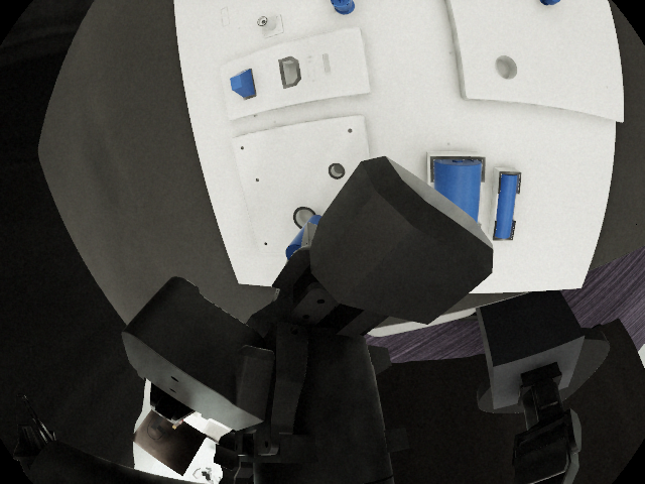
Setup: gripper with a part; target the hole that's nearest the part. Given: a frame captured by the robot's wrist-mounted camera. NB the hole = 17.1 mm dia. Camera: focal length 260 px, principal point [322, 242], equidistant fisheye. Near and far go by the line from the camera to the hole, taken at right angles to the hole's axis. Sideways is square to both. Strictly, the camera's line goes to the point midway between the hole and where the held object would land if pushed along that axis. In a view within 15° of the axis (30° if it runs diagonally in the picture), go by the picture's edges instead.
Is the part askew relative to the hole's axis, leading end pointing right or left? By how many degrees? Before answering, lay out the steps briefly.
Leading end at [318, 223]
10 mm back along its center line: [314, 228]
If it were straight, that would be at [314, 228]
The difference has a component of 0.1 px right
At about 1.29 px/mm, that's 0.1 / 1.29 = 0.1 mm
Its tail end leans asin(0.1 / 10) = 1° that way, so its leading end points left
Final answer: left, 1 degree

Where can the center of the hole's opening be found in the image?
[305, 219]

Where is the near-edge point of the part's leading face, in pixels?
[323, 216]

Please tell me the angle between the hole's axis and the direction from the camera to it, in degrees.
31 degrees

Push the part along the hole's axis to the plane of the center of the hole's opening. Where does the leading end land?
[319, 222]
